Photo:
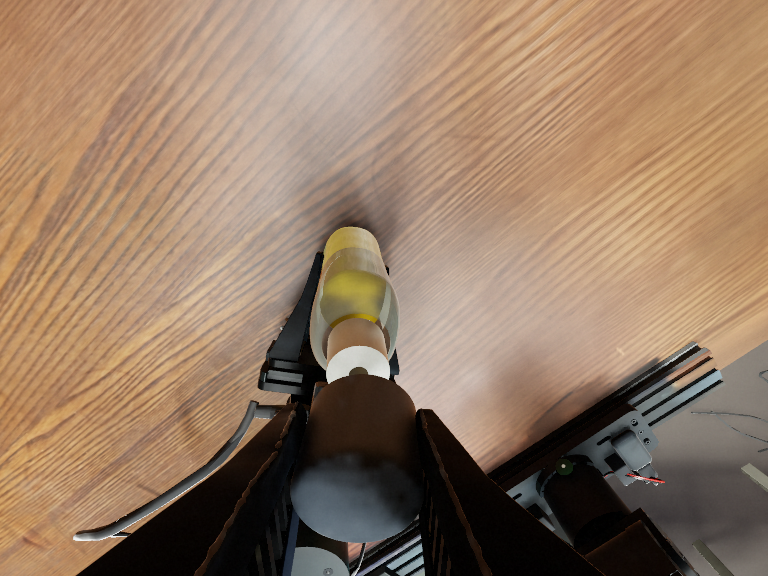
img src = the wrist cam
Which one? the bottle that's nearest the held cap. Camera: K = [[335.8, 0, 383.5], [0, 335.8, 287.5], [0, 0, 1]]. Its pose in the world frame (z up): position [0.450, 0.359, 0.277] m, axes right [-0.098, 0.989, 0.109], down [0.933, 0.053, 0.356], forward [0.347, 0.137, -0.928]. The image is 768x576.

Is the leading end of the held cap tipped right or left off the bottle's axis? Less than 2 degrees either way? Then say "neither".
Right

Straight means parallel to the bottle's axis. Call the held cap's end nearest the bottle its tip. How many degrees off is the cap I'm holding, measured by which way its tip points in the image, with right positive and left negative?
6°

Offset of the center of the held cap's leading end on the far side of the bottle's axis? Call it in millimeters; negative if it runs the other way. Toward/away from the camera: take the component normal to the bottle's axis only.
-9.1

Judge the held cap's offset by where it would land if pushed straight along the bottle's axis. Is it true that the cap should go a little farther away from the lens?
Yes

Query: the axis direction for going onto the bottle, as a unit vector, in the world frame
[0.00, 0.00, -1.00]

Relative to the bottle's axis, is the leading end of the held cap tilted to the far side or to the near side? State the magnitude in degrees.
0 degrees

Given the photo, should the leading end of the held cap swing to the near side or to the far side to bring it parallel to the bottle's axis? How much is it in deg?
0 degrees

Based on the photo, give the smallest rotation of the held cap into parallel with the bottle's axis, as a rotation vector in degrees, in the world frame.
[-6, 0, 0]

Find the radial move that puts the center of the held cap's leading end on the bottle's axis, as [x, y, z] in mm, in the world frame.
[9.1, 0.5, 0.0]

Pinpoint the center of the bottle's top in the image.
(358, 375)

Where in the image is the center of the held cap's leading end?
(363, 418)

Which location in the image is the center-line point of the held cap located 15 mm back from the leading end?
(360, 460)

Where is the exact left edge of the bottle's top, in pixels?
(325, 378)

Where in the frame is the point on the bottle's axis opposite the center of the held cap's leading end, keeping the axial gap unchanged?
(362, 442)

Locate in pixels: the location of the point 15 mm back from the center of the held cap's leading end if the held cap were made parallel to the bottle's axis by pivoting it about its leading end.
(366, 460)

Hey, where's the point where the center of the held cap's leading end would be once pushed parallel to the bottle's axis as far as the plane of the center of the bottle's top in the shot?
(358, 355)
